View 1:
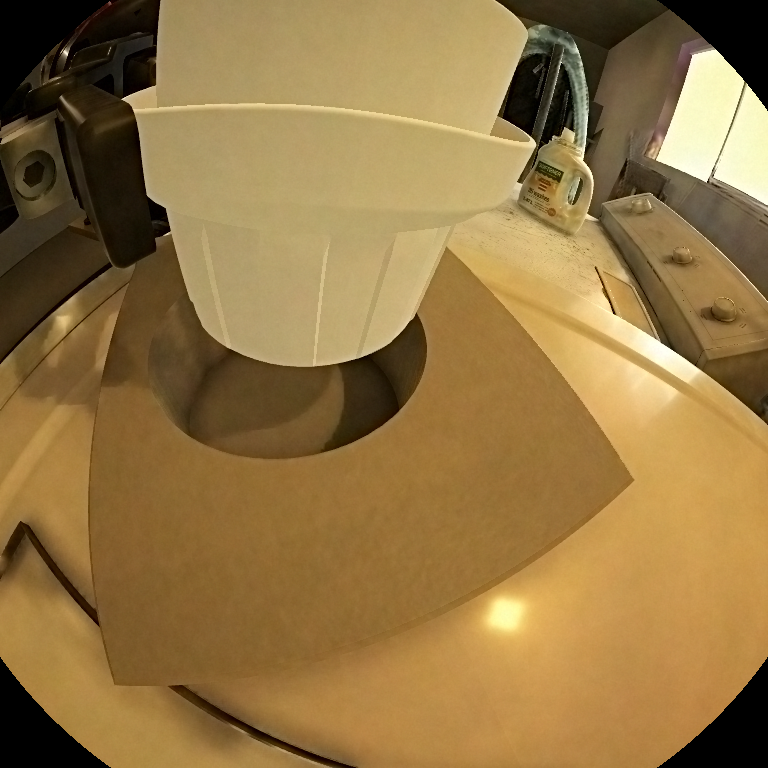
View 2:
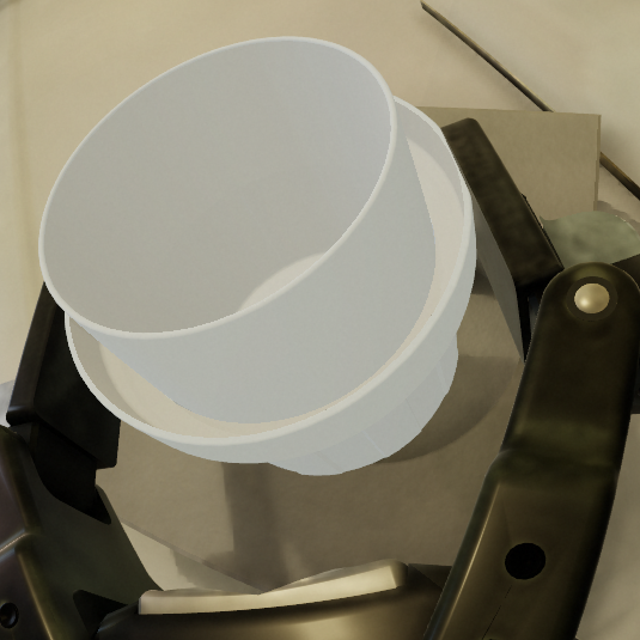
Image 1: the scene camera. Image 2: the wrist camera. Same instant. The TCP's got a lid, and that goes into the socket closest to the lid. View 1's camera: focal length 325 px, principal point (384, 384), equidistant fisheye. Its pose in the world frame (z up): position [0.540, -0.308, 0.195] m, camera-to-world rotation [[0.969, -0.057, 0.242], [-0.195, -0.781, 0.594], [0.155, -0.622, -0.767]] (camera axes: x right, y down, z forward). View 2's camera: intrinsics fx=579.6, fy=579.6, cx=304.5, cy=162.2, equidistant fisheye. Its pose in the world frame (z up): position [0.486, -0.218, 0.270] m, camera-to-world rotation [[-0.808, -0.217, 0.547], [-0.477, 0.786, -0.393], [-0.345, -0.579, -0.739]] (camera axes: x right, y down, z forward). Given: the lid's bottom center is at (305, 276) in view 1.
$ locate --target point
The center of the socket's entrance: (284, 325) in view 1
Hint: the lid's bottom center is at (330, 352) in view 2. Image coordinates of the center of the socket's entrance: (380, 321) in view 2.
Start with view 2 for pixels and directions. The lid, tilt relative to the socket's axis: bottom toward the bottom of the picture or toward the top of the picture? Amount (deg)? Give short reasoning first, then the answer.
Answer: Bottom at (330, 352)
50 mm back along its center line: (239, 220)
If it were straight, that would be at (230, 252)
The difference has a component of 32.2 px toward the top of the picture
At about 5.43 px/mm, that's 32.2 / 5.43 = 5.9 mm
Its top leans asin(5.9 / 50) = 7° that way, so its bottom points toward the bottom of the picture
Final answer: 7 degrees down

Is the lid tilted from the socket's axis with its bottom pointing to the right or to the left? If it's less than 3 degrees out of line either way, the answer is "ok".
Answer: ok

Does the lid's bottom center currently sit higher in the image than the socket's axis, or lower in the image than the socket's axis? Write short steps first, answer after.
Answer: Bottom at (330, 352), socket at (380, 321)
Gap along the axis ≈ 5.5 mm
Pushed straight in, it lands at (337, 359)
Its miss has a component of 32.1 px toward the bottom of the picture
Scale that way ≈ 3.95 px/mm
Offset = 32.1 / 3.95 = 8.1 mm
Final answer: lower

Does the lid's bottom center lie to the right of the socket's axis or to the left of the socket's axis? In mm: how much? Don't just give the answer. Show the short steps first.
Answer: Bottom at (330, 352), socket at (380, 321)
Gap along the axis ≈ 5.5 mm
Pushed straight in, it lands at (337, 359)
Its miss has a component of 45.3 px to the left
Scale that way ≈ 4.15 px/mm
Offset = 45.3 / 4.15 = 10.9 mm
Final answer: 10.9 mm left
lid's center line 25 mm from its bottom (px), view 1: (314, 185)
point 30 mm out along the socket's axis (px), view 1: (279, 202)
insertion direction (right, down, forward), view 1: [-0.16, 0.62, 0.77]
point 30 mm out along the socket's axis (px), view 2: (344, 266)
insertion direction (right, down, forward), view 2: [0.34, 0.58, 0.74]
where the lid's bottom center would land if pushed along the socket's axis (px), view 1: (305, 293)

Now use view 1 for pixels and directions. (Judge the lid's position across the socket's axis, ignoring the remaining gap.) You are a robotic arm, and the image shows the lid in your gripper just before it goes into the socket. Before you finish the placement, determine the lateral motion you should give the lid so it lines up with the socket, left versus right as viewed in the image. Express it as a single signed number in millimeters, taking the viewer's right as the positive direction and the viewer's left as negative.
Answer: -5.5 mm

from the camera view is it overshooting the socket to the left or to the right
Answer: to the right
